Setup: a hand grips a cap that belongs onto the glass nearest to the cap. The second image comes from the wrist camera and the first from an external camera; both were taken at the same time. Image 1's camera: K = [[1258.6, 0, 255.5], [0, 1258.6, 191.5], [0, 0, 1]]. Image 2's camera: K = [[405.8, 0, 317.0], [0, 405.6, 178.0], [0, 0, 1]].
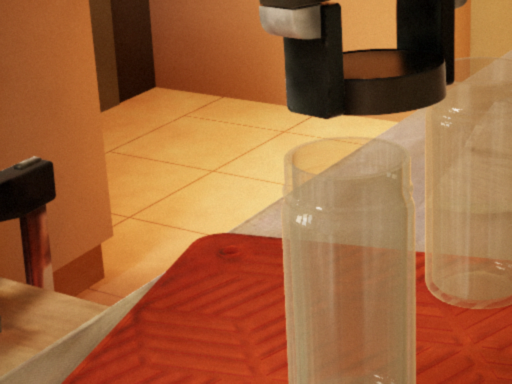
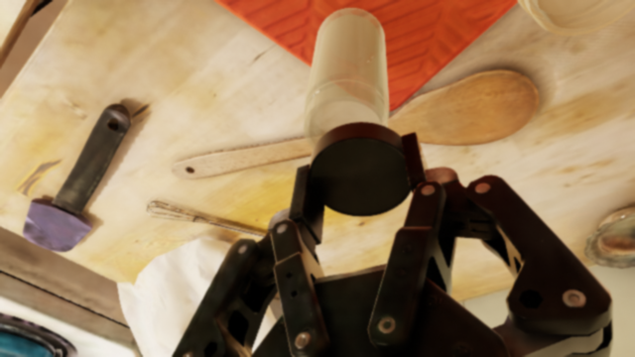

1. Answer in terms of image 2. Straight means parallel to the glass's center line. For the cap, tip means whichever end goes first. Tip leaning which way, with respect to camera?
Away from the camera.
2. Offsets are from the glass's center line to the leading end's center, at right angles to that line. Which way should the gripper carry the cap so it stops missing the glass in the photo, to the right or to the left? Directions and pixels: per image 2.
It should carry it to the left.
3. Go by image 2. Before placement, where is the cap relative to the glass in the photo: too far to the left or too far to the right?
It's too far to the right.
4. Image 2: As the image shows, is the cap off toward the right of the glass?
Yes
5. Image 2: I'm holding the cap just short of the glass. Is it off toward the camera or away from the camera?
It's off away from the camera.
